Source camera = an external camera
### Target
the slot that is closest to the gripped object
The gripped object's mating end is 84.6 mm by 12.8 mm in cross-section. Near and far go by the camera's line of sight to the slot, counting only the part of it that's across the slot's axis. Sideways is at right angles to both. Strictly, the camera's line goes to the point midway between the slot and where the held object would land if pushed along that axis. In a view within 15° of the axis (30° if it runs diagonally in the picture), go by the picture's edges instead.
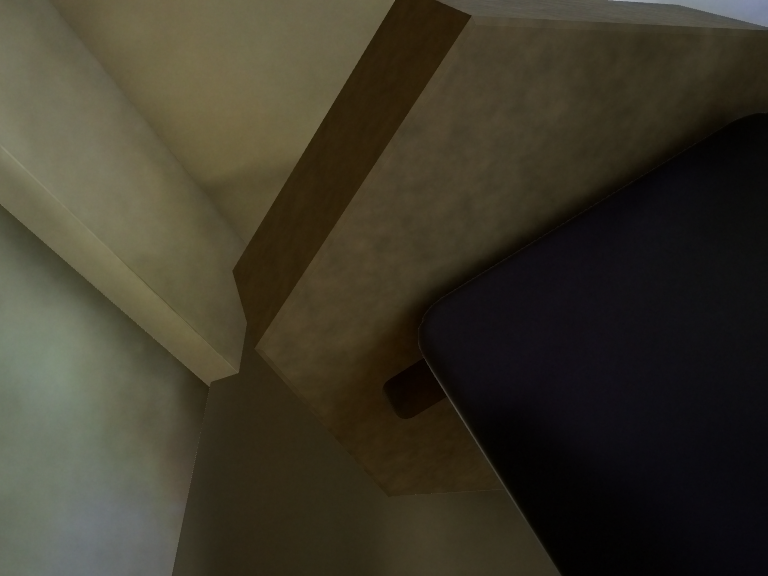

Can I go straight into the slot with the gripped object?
No. Shift the gripped object 0.0164 m toward the bottom of the picture and 0.0147 m away from the viewer. Then push it straight in.
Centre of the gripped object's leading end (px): (585, 226)
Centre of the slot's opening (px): (555, 303)
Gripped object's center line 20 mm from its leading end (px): (655, 280)
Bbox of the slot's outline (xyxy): [382, 186, 720, 414]
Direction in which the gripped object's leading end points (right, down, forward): [-0.36, -0.56, 0.74]
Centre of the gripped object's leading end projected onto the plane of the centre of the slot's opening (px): (577, 219)
